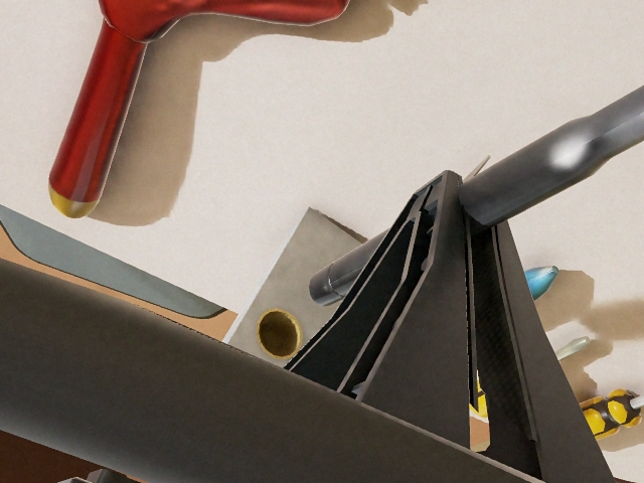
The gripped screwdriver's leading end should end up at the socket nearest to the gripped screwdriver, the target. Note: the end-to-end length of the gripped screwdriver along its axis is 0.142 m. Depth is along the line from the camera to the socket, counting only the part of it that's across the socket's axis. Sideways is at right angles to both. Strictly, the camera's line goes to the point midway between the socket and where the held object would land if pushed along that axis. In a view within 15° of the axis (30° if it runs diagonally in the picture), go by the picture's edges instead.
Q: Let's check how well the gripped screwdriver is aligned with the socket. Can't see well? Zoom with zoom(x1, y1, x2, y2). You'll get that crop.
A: zoom(200, 210, 390, 400)
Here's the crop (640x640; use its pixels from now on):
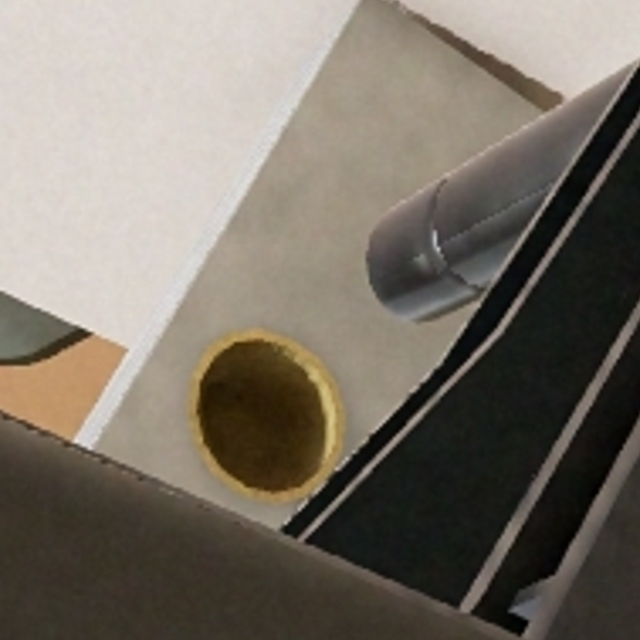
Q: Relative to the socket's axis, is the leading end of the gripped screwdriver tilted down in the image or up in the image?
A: up
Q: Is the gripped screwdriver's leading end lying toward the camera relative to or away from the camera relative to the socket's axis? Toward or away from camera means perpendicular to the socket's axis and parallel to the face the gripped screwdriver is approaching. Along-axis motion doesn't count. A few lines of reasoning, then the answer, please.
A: Leading end at x=412, y=264, socket at x=266, y=415
Gap along the axis ≈ 28.8 mm
Pushed straight in, it lands at x=278, y=392
Its miss has a component of 24.3 px away from the camera
Scale that way ≈ 8.6 px/mm
Offset = 24.3 / 8.6 = 2.8 mm
Answer: away
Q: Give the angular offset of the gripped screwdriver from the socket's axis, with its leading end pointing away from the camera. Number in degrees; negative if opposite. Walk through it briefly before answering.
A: Leading end at x=412, y=264
20 mm back along its center line: x=522, y=205
If it were straight, that would be at x=524, y=158
The difference has a component of 30.6 px toward the camera
At about 9.11 px/mm, that's 30.6 / 9.11 = 3.4 mm
Its rear end leans asin(3.4 / 20) = 10° that way, so its leading end points away from the camera
Answer: +10
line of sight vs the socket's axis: 34 deg
